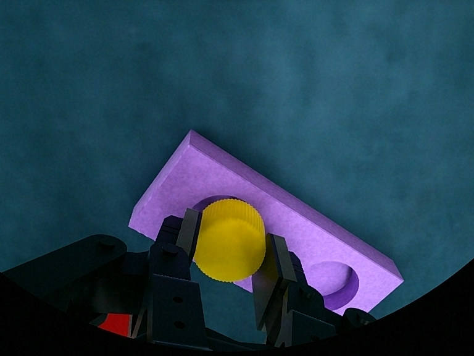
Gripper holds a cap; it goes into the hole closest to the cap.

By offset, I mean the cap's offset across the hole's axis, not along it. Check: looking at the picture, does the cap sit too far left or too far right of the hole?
Too far right

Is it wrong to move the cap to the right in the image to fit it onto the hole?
Yes

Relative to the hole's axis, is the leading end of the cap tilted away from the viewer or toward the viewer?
Away

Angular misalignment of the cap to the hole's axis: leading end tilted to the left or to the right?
Right

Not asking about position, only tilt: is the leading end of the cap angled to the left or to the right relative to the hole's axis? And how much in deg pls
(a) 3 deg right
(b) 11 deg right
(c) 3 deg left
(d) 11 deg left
a

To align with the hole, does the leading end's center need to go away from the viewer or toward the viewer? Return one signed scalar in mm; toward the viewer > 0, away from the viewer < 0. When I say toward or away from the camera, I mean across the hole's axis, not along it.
-0.5

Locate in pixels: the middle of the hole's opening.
(222, 227)

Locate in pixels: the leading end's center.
(230, 229)

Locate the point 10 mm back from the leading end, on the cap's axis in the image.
(229, 241)

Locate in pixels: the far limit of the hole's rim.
(223, 256)

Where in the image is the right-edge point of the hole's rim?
(258, 225)

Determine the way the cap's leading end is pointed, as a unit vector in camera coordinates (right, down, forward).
[0.02, -0.34, 0.94]

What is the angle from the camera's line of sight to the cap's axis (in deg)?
27

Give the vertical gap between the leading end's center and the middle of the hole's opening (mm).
3.1

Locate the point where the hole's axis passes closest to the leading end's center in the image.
(222, 231)

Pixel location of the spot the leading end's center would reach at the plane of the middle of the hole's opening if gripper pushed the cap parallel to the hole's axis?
(230, 225)
